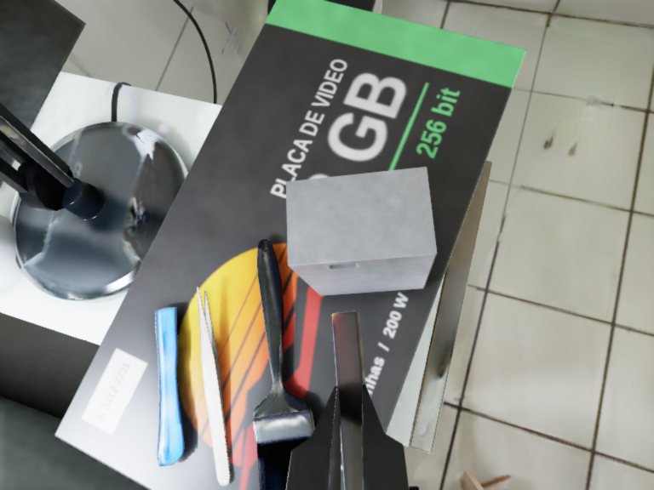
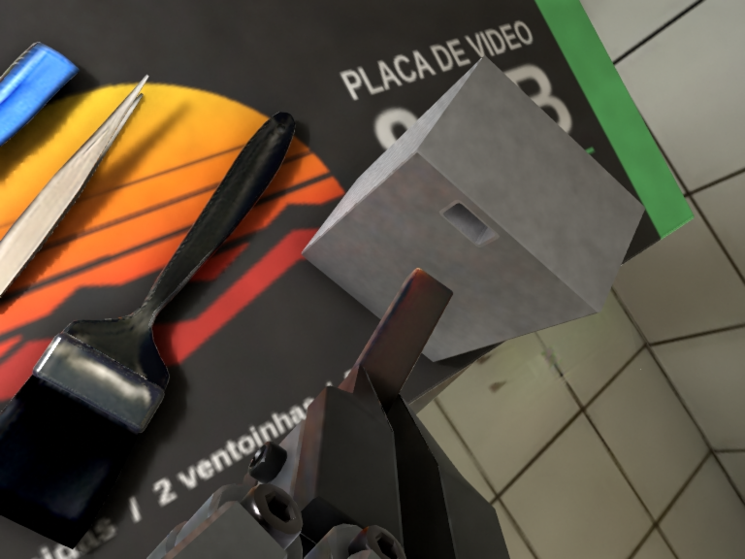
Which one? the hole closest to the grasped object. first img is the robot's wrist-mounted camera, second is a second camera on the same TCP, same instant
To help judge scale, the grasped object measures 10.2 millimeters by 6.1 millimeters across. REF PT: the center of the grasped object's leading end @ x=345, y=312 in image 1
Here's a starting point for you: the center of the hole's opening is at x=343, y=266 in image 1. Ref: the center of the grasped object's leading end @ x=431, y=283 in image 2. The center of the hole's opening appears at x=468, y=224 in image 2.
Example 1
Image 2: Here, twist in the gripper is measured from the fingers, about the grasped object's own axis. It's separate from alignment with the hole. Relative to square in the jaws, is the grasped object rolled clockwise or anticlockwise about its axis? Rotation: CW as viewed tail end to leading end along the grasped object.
Anticlockwise
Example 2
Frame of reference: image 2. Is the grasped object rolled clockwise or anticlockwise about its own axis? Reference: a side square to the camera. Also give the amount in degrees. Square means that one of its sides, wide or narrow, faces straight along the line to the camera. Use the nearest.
Clockwise, 10.6°
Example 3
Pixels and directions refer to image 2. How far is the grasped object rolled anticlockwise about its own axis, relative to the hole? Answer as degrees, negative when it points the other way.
7.5
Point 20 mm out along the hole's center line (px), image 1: x=346, y=315
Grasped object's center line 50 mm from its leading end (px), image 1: x=356, y=450
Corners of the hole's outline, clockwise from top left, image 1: x=327, y=265, x=357, y=262, x=358, y=267, x=330, y=269
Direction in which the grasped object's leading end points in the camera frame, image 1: [-0.07, -0.96, 0.28]
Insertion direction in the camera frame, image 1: [-0.05, -0.96, 0.27]
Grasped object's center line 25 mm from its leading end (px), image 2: x=378, y=374
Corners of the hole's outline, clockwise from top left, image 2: x=441, y=213, x=459, y=201, x=496, y=235, x=477, y=245
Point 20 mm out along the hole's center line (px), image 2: x=430, y=287
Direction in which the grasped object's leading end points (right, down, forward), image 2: [0.47, -0.75, 0.47]
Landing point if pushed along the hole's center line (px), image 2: x=467, y=224
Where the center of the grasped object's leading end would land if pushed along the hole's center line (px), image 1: x=342, y=266
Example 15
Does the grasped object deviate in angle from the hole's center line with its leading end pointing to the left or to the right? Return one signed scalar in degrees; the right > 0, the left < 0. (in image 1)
-1.2
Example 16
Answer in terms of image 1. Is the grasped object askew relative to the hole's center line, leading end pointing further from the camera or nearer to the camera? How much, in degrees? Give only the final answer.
Further, 0.2°
